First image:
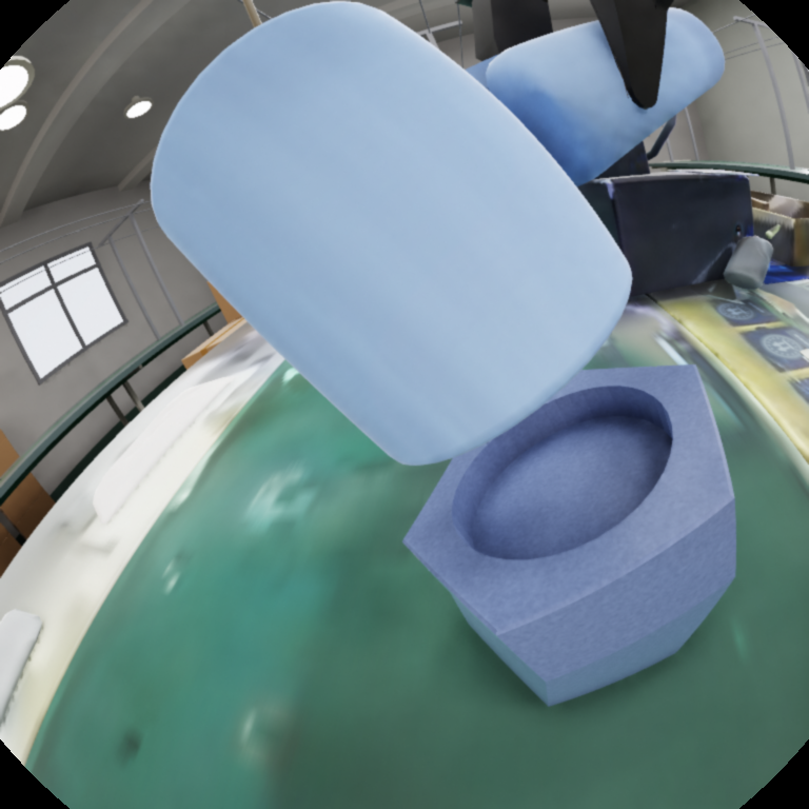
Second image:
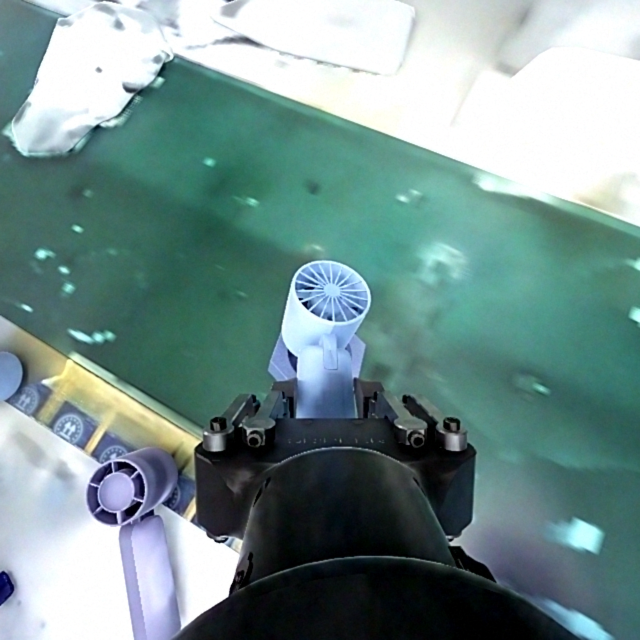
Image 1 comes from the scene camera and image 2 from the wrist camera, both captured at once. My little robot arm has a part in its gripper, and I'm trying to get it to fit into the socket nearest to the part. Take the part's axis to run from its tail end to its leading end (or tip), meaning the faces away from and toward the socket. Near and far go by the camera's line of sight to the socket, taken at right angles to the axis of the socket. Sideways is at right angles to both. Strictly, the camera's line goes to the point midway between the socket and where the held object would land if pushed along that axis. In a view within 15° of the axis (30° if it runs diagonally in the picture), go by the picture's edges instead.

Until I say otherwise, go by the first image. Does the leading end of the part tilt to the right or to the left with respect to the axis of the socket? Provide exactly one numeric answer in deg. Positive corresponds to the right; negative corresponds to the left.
8
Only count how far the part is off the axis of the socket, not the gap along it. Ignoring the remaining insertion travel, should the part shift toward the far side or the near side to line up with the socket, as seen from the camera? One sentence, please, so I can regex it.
It should shift toward the far side.
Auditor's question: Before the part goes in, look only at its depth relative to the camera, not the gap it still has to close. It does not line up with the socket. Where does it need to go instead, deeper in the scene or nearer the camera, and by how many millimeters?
Deeper in the scene, 11.4 mm
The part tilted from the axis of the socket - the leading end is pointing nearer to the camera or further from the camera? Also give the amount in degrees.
further, 1 deg
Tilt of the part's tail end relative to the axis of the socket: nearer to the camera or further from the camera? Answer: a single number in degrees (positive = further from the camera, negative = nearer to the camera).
-1
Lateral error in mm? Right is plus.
1.5 mm
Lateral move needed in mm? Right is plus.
-1.5 mm
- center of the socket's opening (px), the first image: (554, 458)
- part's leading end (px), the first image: (503, 351)
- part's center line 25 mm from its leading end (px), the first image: (403, 241)
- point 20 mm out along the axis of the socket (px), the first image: (516, 389)
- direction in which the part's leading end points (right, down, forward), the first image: [0.68, 0.70, 0.21]
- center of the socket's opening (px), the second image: (320, 352)
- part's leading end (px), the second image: (314, 334)
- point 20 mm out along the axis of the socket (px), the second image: (325, 343)
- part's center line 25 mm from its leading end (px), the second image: (321, 316)
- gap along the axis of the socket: 31.6 mm
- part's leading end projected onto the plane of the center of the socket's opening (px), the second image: (307, 349)
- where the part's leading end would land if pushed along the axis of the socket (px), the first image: (574, 481)
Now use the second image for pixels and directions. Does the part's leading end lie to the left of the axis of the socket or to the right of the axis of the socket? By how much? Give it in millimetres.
left, 11.1 mm
